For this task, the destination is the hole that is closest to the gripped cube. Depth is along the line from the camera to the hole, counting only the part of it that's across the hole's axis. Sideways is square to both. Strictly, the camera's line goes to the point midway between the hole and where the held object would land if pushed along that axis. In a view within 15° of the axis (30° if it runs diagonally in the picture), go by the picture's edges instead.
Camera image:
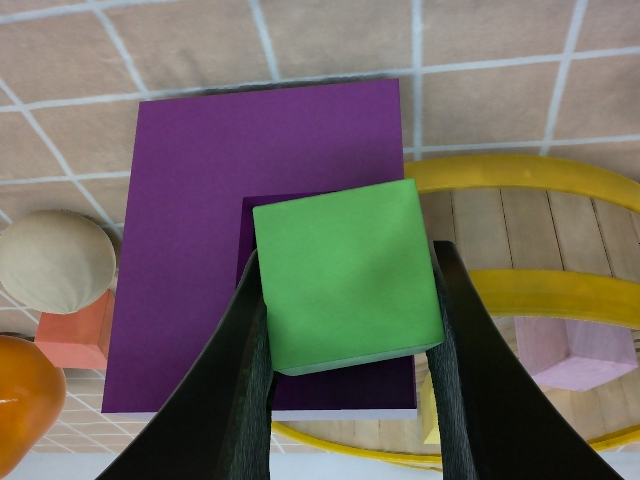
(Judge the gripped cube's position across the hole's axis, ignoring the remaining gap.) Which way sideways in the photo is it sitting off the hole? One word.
right
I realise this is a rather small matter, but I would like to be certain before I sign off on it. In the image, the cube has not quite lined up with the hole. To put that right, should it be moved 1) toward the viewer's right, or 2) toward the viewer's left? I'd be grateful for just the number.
2
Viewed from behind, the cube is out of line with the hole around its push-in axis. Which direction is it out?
Counterclockwise
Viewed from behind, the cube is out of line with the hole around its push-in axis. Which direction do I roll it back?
Clockwise
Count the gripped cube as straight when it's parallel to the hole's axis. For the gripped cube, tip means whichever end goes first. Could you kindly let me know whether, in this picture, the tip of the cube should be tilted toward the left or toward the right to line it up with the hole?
The tip should be tilted toward the right.
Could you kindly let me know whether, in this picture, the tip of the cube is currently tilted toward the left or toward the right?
The tip is tilted toward the left.
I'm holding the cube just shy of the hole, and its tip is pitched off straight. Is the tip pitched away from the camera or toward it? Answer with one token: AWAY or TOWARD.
AWAY
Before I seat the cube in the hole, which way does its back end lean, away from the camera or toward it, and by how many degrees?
Toward the camera, by 8 degrees.
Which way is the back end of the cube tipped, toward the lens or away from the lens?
Toward the lens
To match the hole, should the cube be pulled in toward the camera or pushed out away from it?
Pushed out
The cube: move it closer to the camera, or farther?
Farther
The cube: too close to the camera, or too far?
Too close
